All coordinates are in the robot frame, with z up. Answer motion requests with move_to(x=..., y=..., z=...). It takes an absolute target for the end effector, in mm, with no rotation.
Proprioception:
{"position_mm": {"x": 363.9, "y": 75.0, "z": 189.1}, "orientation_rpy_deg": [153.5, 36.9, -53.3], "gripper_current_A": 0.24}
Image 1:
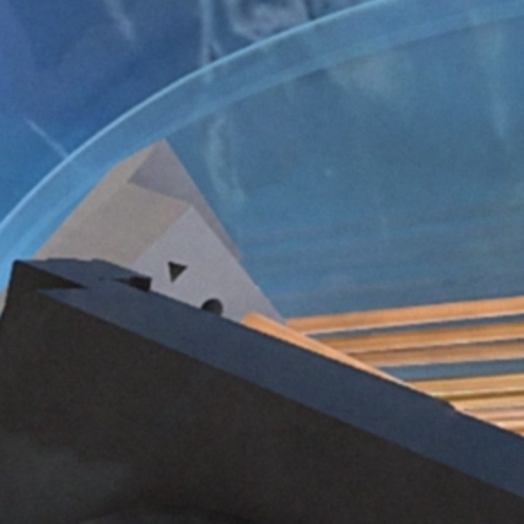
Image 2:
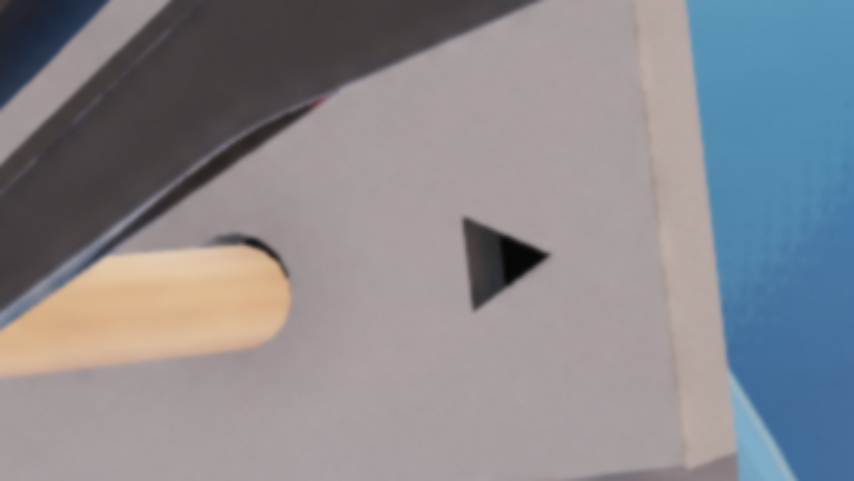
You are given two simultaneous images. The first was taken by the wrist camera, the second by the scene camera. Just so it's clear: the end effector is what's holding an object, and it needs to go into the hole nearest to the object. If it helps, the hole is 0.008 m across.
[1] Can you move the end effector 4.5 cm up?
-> move_to(x=363.9, y=75.0, z=234.1)
